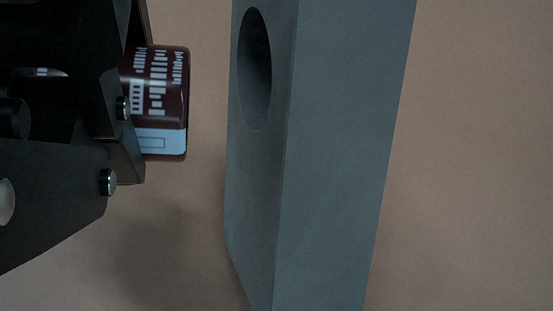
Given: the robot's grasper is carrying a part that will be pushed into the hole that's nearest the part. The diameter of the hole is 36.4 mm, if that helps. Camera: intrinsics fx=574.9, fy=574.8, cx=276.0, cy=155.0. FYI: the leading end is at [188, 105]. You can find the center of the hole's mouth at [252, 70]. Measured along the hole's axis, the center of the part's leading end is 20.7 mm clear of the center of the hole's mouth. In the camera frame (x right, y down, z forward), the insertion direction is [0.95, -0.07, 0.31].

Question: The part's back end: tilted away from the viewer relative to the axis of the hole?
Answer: Yes

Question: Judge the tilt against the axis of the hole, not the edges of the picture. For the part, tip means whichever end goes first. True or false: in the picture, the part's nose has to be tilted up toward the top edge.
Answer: True

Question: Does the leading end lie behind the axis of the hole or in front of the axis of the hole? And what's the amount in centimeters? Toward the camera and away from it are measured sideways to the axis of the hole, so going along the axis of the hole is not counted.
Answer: 0.7 cm in front

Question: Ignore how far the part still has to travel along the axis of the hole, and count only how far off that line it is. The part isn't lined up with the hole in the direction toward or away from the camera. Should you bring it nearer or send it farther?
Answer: Farther

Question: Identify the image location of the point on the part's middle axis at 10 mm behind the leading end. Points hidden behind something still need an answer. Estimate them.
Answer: [151, 103]

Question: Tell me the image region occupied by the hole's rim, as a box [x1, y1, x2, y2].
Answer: [237, 6, 271, 131]

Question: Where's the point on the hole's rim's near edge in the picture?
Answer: [271, 67]

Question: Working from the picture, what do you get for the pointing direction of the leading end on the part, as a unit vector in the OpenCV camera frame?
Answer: [0.99, 0.04, 0.13]

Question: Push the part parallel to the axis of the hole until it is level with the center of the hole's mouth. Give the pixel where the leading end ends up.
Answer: [260, 102]

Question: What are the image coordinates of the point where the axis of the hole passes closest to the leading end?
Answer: [182, 72]

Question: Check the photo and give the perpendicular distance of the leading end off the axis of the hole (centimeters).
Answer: 1.1
